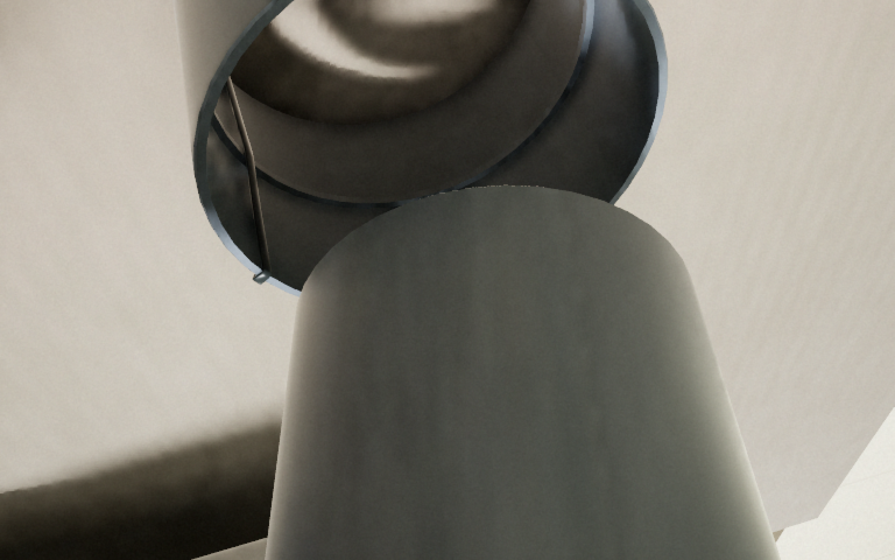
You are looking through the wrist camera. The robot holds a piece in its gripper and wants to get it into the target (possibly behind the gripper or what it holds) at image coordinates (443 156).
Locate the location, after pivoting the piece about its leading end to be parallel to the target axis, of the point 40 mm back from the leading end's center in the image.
(578, 541)
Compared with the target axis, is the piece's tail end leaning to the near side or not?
Yes
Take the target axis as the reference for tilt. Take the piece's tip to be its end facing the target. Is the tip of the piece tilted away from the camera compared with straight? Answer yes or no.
yes
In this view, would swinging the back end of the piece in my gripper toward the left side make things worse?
Yes
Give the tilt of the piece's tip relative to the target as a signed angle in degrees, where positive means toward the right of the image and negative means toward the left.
+13°
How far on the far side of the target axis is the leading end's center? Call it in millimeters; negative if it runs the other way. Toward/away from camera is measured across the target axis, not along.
15
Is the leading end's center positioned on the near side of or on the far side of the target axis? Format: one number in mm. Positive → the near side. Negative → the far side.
-15
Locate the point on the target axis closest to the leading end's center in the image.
(493, 276)
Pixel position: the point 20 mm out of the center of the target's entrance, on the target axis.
(475, 231)
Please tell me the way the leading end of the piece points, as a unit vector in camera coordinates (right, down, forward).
[-0.03, -0.73, 0.68]
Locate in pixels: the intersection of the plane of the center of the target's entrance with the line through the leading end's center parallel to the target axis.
(448, 214)
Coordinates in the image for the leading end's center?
(495, 331)
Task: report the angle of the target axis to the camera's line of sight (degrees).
44°
